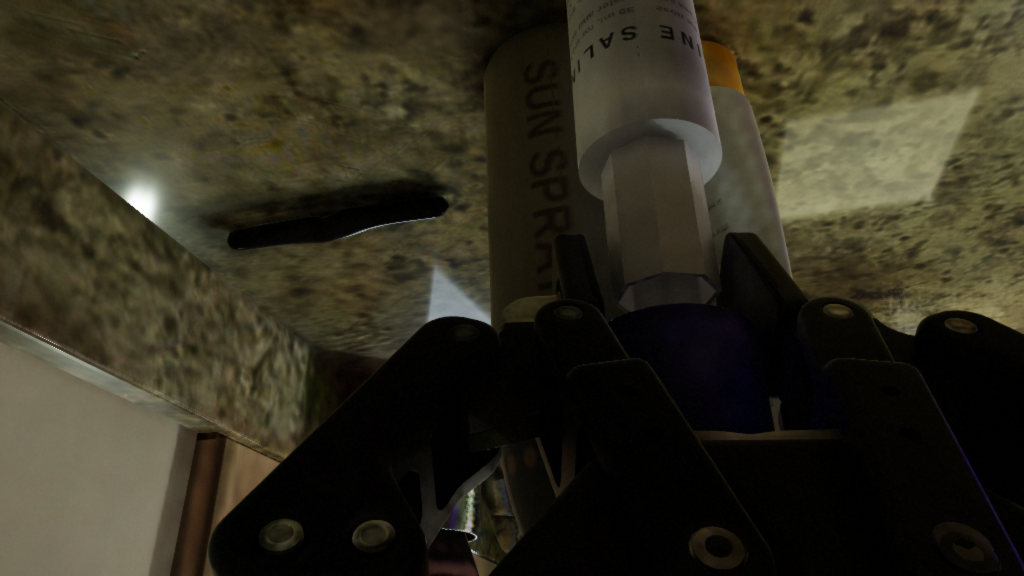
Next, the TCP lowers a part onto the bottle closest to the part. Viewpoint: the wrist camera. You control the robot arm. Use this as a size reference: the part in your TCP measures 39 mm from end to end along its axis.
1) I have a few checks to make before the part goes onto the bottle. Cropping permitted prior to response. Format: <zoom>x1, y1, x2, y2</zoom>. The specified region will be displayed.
<zoom>560, 190, 800, 430</zoom>
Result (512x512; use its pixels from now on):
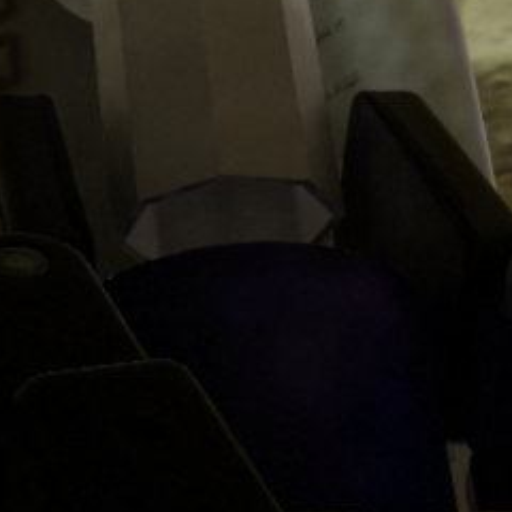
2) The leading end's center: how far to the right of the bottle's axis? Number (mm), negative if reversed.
-0.6
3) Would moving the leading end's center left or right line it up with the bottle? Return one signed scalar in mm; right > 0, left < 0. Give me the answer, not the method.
0.6
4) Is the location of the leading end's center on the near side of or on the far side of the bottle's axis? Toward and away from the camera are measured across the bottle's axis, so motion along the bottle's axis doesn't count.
near side
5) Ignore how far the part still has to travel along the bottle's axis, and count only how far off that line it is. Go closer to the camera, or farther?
Farther.
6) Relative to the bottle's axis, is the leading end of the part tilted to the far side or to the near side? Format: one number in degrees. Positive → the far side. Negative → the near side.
5
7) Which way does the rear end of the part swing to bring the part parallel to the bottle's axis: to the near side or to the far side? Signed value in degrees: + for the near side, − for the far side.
-5
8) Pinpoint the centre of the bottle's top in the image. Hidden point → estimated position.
(227, 228)
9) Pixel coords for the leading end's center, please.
(234, 329)
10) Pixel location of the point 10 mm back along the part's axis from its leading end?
(247, 422)
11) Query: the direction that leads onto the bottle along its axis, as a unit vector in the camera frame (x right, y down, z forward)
[-0.02, -0.88, 0.47]
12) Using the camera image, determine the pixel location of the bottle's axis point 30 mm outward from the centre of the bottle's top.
(264, 509)
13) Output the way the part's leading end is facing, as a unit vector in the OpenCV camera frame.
[0.00, -0.84, 0.54]
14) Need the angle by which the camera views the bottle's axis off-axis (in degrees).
64°
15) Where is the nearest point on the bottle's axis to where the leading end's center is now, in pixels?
(241, 336)
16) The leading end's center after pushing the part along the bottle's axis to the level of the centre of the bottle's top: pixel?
(220, 221)
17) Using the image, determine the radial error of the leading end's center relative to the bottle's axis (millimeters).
2.1 mm
